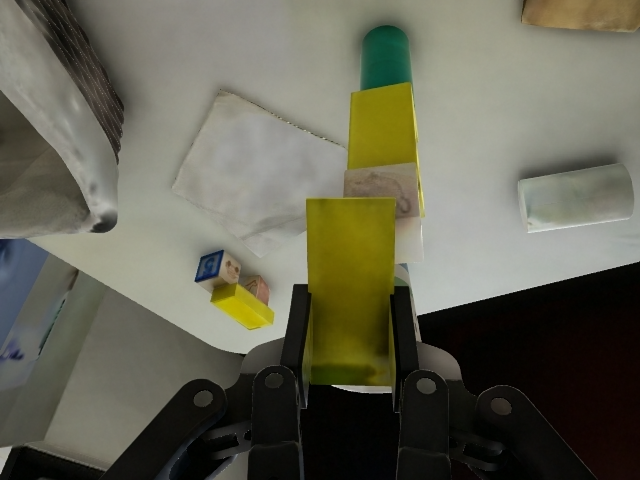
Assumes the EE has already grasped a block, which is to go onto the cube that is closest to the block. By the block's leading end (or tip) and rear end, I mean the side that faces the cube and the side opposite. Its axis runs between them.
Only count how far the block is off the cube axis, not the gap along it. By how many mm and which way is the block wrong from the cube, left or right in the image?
12 mm left
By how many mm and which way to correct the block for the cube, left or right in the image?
12 mm right
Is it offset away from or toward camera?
Toward
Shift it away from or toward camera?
Away
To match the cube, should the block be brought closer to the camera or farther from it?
Farther
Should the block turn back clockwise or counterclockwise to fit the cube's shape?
counterclockwise
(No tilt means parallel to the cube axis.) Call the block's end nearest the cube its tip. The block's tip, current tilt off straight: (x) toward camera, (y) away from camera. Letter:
y
